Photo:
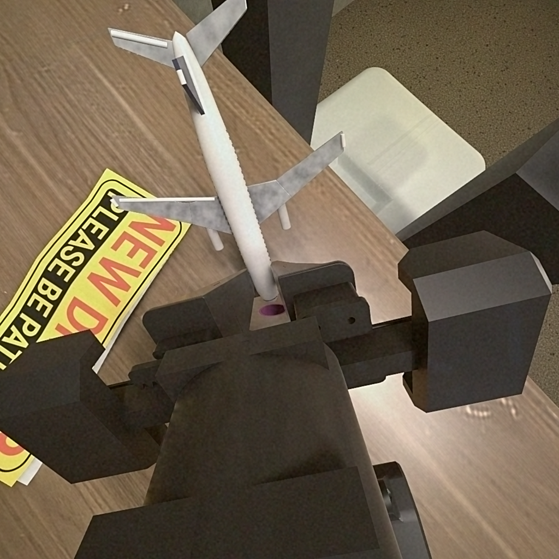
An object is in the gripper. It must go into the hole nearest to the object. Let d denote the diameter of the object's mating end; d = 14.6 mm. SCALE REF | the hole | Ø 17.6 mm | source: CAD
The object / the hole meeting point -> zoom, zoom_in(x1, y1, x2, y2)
zoom_in(210, 230, 330, 350)
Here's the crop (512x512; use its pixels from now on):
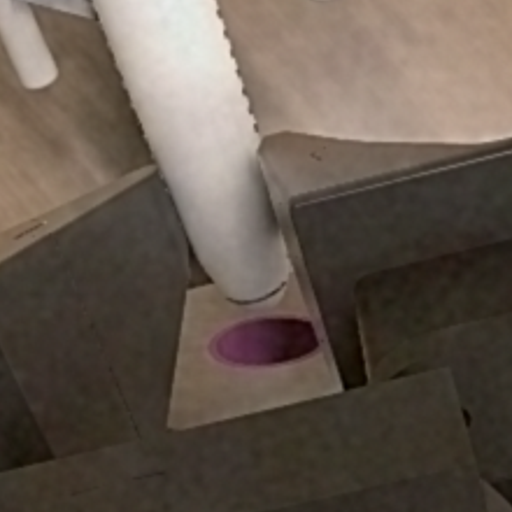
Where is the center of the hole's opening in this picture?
(270, 340)
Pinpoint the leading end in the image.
(264, 306)
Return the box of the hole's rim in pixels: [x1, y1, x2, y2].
[216, 318, 324, 364]
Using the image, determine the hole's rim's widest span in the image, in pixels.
109 px
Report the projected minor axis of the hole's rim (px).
45 px
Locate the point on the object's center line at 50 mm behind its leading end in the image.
(168, 45)
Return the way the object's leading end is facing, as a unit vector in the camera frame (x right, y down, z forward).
[0.25, 0.77, 0.58]
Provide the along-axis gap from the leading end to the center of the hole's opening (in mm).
4.1 mm
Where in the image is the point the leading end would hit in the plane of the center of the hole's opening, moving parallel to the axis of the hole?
(267, 329)
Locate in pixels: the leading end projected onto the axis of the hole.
(267, 317)
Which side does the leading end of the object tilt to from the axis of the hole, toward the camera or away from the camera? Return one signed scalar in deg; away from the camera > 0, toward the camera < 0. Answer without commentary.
18
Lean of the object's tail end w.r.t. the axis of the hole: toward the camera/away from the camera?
Toward
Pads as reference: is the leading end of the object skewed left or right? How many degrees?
Right, 1°
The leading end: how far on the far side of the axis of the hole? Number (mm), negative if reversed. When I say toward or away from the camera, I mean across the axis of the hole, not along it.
4.5
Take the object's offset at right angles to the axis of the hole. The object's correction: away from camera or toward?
Toward the camera.
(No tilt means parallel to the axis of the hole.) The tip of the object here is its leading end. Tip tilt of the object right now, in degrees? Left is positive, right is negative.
-11°
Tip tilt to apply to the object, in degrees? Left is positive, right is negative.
+11°
